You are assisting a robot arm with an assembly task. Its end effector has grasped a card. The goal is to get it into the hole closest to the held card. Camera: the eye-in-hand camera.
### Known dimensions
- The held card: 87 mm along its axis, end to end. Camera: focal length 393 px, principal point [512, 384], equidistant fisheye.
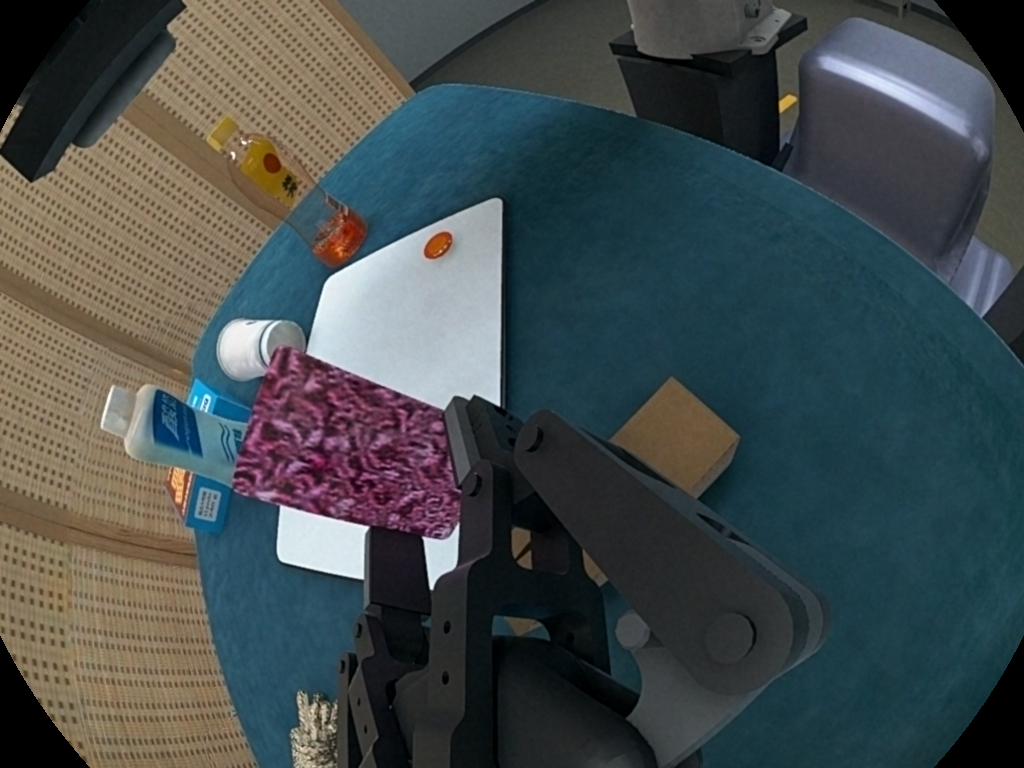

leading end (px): [482, 493]
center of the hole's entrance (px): [561, 515]
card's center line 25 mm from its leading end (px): [425, 478]
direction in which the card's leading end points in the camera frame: [0.75, 0.35, 0.57]
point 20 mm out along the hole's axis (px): [541, 512]
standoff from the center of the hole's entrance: 14.0 mm
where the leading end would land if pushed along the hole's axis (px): [499, 497]

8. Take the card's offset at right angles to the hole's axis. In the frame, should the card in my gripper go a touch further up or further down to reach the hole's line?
down

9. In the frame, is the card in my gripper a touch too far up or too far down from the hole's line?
up

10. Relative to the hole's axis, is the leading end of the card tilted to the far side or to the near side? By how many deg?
23° to the near side

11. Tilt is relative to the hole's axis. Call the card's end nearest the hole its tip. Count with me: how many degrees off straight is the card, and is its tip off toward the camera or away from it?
23 degrees, toward the camera.

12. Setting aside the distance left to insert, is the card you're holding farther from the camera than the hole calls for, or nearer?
Farther

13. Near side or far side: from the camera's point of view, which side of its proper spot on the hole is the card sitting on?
Far side
